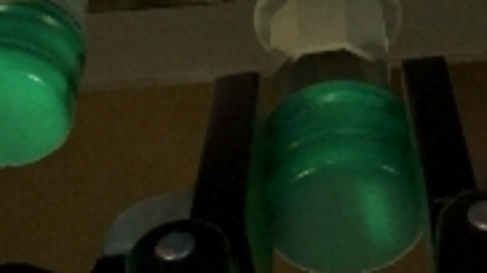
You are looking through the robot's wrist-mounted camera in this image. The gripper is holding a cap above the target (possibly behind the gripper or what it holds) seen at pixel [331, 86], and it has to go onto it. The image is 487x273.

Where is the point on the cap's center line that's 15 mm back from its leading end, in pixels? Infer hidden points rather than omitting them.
(343, 211)
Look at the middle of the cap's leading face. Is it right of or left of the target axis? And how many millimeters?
Right, 0.9 mm
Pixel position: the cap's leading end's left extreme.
(259, 143)
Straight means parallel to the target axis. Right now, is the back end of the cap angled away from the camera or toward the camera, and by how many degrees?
Toward the camera, 5.7 degrees
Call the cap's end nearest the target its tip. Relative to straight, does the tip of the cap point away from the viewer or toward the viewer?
away
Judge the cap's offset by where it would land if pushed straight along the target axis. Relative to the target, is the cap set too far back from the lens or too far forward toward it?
Too far back from the lens, 3.4 mm.
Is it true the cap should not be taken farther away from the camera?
Yes
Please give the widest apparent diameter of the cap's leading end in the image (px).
158 px
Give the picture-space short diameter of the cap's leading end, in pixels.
117 px
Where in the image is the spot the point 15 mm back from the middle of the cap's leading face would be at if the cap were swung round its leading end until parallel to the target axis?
(343, 218)
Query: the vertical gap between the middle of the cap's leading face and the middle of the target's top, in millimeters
8.2 mm
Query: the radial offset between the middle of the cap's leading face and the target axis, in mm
3.6 mm
